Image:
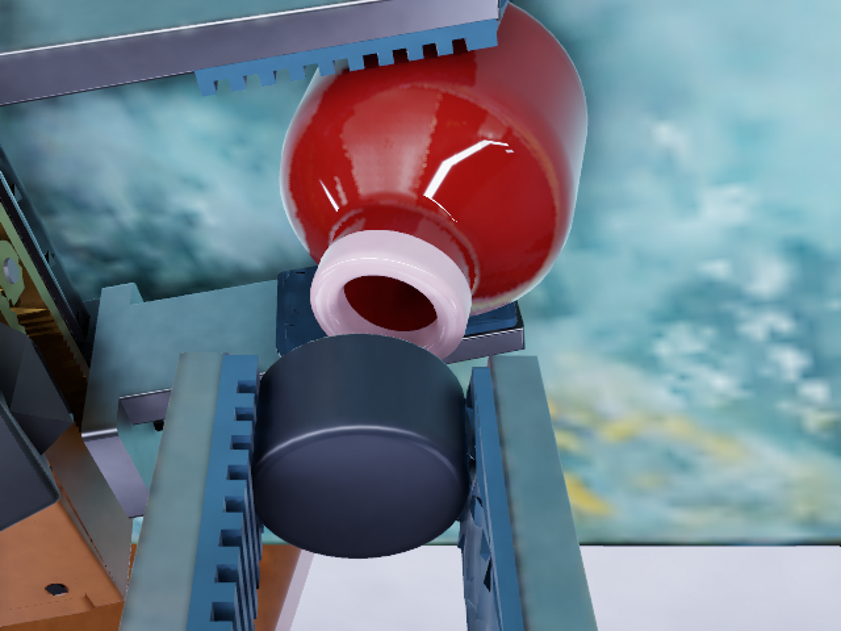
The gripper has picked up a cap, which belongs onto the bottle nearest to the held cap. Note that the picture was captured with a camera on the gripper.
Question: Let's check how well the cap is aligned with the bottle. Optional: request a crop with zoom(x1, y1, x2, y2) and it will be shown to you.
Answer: zoom(140, 170, 570, 600)
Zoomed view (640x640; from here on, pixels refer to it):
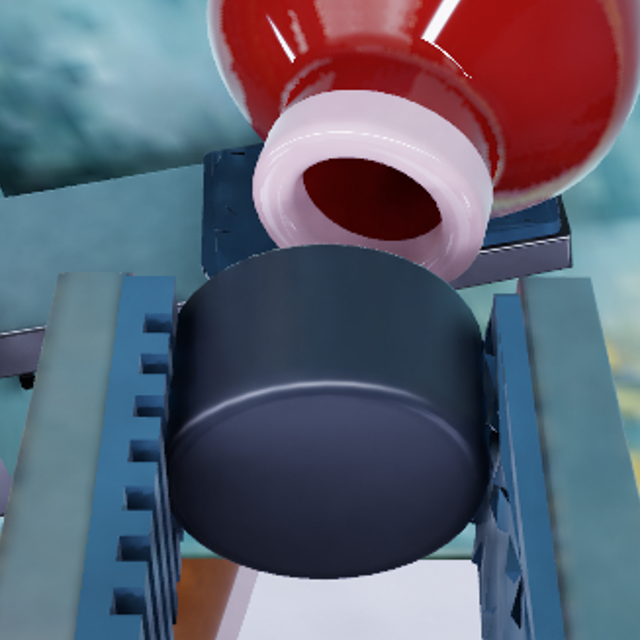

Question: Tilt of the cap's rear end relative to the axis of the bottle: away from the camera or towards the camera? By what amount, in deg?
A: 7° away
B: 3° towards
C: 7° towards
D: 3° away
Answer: C

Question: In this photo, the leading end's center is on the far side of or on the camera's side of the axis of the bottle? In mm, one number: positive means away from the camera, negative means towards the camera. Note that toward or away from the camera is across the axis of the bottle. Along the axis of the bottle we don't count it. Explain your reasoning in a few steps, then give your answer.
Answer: Leading end at (326, 354), bottle at (363, 219)
Gap along the axis ≈ 17.0 mm
Pushed straight on, it lands at (373, 208)
Its miss has a component of 13.6 px towards the camera
Scale that way ≈ 7.32 px/mm
Offset = 13.6 / 7.32 = 1.9 mm
=> -1.9
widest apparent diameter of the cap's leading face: 314 px
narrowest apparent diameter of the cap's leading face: 211 px
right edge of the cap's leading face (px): (477, 376)
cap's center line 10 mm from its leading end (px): (325, 450)
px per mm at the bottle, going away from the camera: 7.2
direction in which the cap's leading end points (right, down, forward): [-0.04, -0.68, 0.73]
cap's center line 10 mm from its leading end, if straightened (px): (295, 453)
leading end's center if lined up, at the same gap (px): (316, 365)
